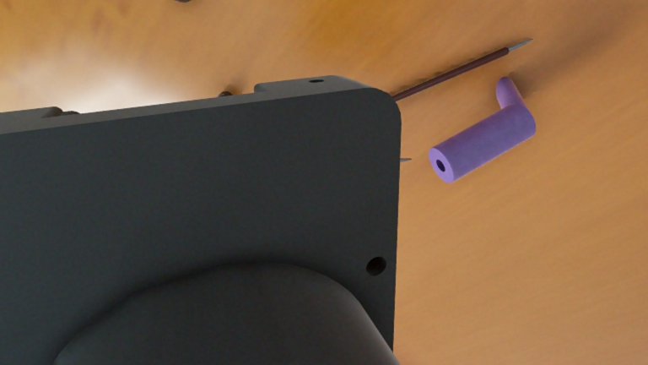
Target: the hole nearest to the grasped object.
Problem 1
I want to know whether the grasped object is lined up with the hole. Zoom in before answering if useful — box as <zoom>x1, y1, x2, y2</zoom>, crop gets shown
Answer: <zoom>370, 110, 470, 210</zoom>
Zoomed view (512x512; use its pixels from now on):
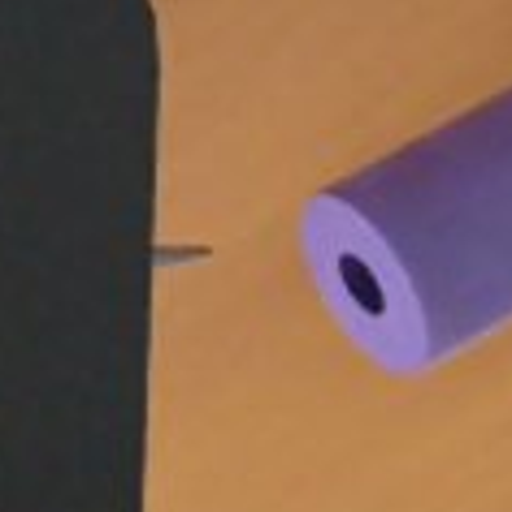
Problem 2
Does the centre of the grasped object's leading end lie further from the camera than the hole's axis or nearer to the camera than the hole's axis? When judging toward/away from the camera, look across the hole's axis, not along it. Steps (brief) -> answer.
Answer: Leading end at (214, 250), hole at (361, 284)
Gap along the axis ≈ 7.4 mm
Pushed straight in, it lands at (286, 211)
Its miss has a component of 27.0 px further from the camera
Scale that way ≈ 4.78 px/mm
Offset = 27.0 / 4.78 = 5.6 mm
Answer: further
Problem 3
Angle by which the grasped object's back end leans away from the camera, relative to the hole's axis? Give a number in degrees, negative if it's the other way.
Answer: -6
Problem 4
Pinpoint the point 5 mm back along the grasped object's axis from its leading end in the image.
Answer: (159, 256)
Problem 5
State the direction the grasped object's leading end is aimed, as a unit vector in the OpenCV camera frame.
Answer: [0.98, -0.12, 0.19]
